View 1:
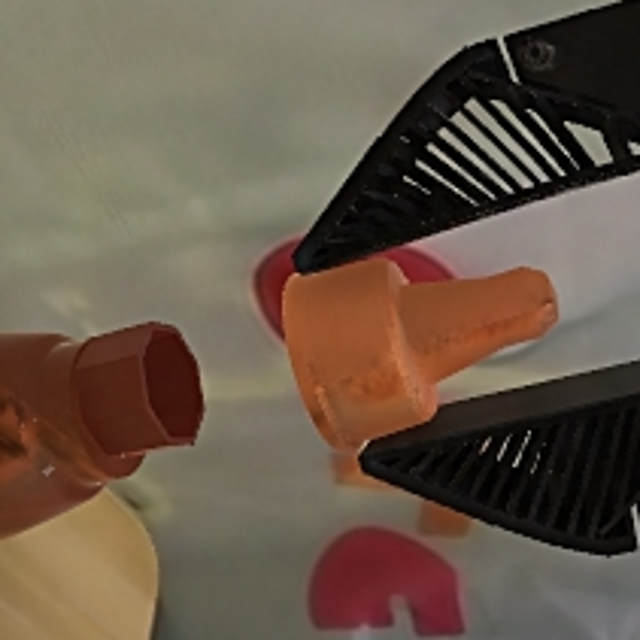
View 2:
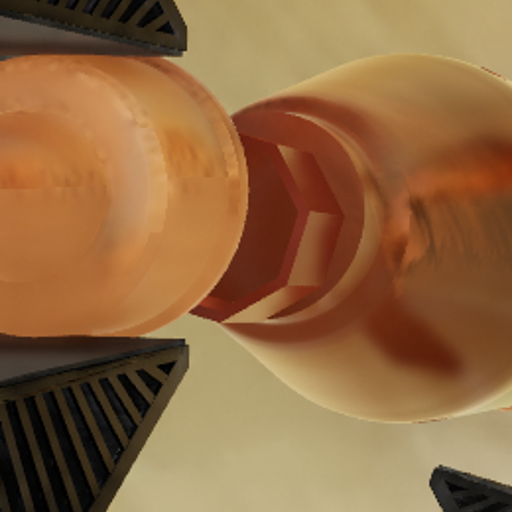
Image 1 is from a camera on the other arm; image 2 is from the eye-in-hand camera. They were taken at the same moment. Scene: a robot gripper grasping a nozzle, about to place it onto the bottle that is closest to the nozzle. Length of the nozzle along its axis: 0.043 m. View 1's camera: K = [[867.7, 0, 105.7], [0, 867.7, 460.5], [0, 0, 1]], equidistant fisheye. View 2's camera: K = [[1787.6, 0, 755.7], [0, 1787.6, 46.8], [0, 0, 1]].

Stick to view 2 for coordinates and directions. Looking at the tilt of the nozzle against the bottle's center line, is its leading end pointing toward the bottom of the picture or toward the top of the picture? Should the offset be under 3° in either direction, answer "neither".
up
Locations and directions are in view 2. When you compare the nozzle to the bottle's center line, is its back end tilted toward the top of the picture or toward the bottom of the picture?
down
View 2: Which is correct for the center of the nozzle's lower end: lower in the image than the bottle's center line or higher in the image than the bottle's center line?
higher
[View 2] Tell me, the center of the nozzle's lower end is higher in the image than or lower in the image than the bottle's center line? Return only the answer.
higher
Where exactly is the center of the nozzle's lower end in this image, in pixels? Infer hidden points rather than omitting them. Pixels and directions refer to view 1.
(320, 363)
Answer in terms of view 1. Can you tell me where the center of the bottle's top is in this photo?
(173, 384)
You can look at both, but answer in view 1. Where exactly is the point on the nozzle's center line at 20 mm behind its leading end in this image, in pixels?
(428, 332)
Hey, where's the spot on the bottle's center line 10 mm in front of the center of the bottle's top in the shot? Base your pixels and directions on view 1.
(220, 373)
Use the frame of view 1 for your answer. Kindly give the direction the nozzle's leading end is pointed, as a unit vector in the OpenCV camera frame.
[-0.82, 0.22, 0.53]
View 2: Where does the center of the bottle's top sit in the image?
(213, 222)
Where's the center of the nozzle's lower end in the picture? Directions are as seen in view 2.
(110, 193)
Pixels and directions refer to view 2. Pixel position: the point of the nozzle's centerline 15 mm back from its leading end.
(41, 194)
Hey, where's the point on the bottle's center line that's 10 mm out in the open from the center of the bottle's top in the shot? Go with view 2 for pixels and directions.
(180, 218)
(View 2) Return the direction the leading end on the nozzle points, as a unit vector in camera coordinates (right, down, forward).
[0.12, 0.07, 0.99]
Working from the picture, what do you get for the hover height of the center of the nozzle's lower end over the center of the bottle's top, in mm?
28.9 mm
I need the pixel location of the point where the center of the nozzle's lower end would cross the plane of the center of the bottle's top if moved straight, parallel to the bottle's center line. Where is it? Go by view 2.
(212, 207)
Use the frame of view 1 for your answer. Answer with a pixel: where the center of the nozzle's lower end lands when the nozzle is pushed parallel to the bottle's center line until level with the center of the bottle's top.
(176, 393)
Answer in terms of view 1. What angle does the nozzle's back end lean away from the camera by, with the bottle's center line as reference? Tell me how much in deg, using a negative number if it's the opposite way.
+1
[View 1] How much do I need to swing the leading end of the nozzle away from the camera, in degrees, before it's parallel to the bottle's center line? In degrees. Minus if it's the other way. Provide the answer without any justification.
+1
